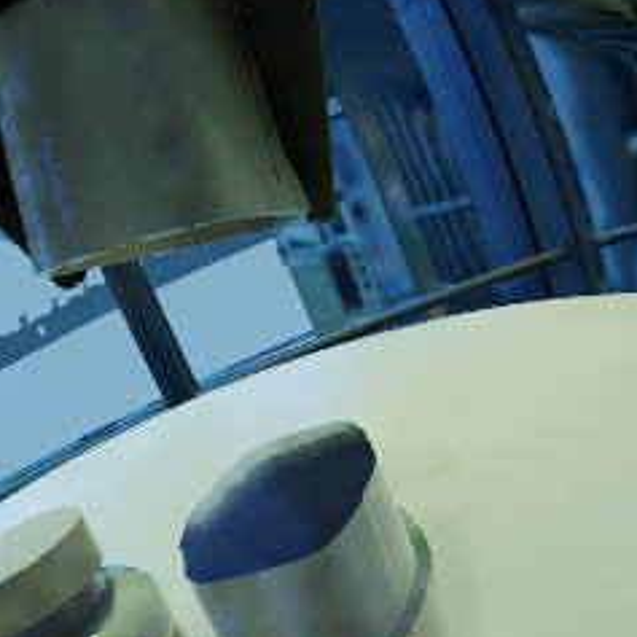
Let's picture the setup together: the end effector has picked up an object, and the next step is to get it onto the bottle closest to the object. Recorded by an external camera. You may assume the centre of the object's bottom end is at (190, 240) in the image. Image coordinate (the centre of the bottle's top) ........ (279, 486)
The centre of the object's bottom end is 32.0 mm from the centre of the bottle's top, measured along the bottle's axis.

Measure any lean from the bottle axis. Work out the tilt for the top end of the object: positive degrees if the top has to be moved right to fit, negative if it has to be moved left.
-10°
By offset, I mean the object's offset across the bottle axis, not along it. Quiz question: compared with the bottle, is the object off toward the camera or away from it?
Away from it
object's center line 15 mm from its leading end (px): (161, 123)
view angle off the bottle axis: 69 degrees
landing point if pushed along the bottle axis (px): (290, 474)
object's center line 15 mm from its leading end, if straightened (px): (140, 130)
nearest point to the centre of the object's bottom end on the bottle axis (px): (175, 245)
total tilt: 10 degrees
